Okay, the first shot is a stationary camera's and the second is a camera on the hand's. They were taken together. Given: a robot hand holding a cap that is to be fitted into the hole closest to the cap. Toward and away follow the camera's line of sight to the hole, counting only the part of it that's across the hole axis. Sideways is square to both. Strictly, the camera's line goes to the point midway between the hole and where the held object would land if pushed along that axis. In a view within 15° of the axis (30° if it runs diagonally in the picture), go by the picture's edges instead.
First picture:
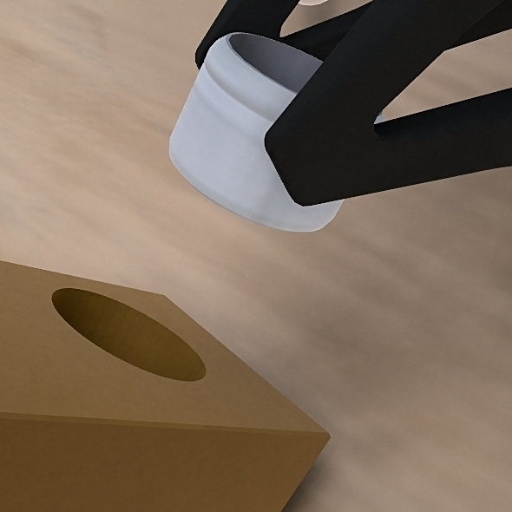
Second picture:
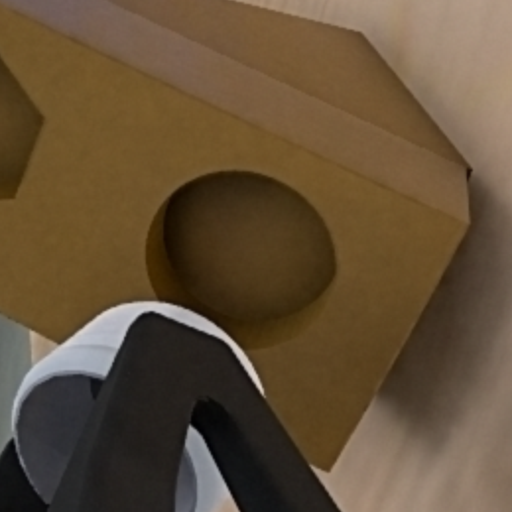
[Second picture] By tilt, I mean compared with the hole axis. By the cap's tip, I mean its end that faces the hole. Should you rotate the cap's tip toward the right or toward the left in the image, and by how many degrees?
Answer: Toward the left, 11.2°

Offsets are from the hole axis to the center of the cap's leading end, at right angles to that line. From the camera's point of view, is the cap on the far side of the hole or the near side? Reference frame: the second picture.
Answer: The far side

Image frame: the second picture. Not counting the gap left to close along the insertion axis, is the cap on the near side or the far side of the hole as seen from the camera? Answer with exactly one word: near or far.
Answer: far

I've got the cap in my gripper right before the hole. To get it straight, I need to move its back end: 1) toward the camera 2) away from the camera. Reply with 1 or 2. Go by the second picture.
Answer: 1
